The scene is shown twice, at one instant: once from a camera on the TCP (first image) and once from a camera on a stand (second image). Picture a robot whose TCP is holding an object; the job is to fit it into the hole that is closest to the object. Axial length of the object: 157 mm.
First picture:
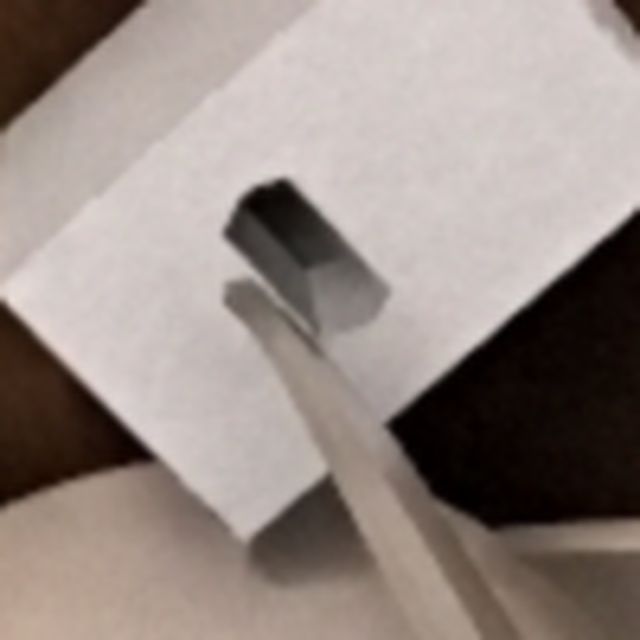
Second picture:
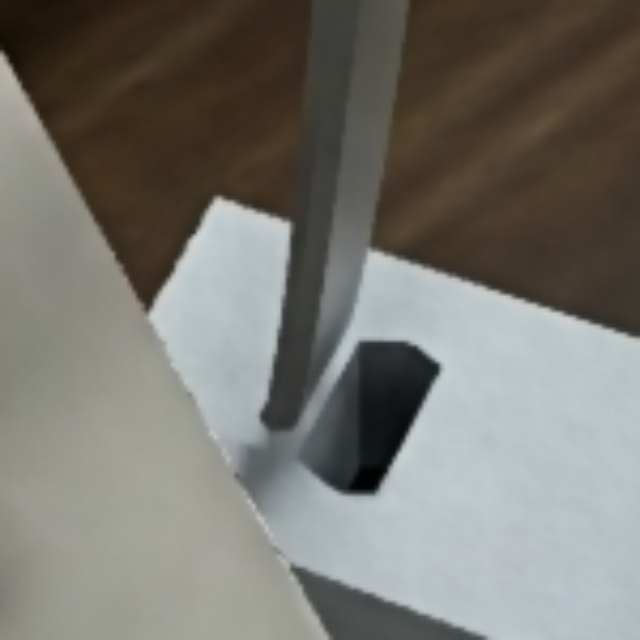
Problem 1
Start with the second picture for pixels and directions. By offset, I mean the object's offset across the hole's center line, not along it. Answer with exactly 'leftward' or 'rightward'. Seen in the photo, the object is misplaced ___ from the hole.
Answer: leftward
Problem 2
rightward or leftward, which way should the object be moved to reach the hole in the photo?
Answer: rightward
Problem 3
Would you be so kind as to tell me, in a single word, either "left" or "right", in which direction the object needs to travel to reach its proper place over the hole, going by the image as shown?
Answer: right
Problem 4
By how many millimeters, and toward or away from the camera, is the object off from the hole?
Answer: 0.6 mm away from the camera.
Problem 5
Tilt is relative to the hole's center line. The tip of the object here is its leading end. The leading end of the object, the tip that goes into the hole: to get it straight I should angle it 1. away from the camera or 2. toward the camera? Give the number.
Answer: 2
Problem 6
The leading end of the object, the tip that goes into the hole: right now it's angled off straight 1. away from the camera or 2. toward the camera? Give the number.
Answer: 1
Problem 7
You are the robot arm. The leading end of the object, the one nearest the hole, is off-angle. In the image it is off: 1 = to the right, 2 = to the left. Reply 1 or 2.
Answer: 2
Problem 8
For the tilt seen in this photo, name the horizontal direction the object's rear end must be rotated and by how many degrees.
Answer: Left, 5°
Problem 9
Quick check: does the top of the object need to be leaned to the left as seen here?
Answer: Yes.
